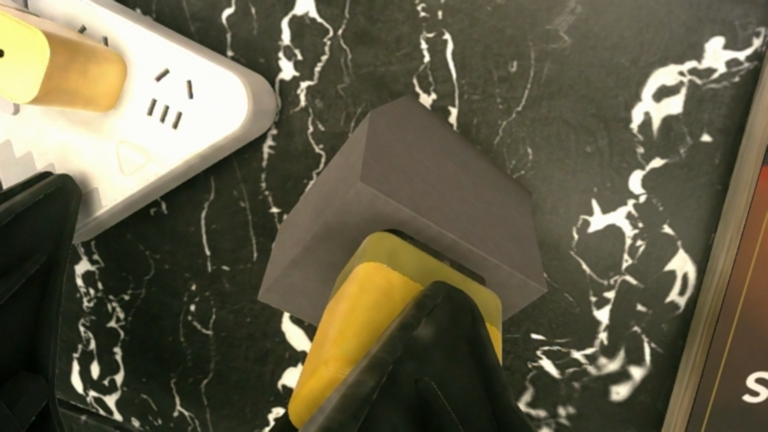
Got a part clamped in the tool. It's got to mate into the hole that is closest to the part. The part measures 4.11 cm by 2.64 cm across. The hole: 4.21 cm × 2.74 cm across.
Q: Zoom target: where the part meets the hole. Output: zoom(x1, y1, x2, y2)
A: zoom(300, 60, 600, 360)
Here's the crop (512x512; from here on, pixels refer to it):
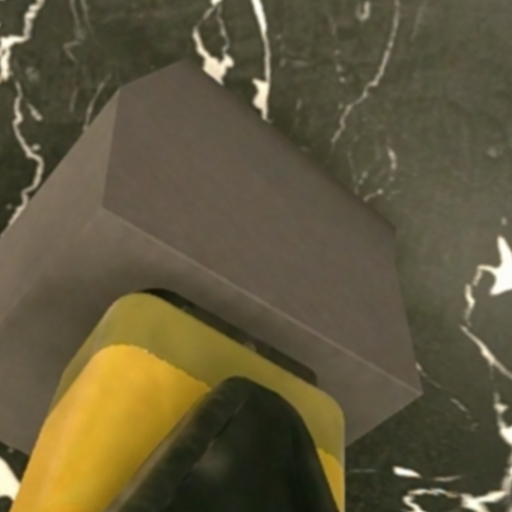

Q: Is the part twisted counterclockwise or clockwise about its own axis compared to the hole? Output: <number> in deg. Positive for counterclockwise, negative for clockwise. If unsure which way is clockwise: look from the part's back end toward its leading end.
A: 6

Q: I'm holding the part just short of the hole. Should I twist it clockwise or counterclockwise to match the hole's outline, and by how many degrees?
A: Clockwise, 6 degrees.

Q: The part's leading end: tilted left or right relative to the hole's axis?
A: Right

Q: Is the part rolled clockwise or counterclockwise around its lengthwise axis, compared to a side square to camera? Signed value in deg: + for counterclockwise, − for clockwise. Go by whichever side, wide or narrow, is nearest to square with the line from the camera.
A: -24

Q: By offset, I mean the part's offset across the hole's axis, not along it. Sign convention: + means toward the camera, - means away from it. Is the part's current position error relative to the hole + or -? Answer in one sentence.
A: The error is +.

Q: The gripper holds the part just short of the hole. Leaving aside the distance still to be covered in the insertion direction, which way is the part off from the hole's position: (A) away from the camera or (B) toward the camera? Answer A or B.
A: B

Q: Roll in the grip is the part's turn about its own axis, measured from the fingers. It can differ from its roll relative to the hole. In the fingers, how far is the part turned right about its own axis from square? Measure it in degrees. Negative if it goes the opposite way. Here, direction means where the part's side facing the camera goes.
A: -8

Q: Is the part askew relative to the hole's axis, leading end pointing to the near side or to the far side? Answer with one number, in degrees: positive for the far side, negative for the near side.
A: 7
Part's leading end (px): (213, 331)
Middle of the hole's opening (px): (198, 371)
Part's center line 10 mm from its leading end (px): (206, 368)
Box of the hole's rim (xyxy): [65, 277, 331, 449]
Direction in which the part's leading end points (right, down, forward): [0.18, -0.55, 0.81]
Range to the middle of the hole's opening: 17.3 cm
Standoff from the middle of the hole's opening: 4.3 mm
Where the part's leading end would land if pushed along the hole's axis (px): (213, 313)
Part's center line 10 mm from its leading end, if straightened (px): (213, 374)
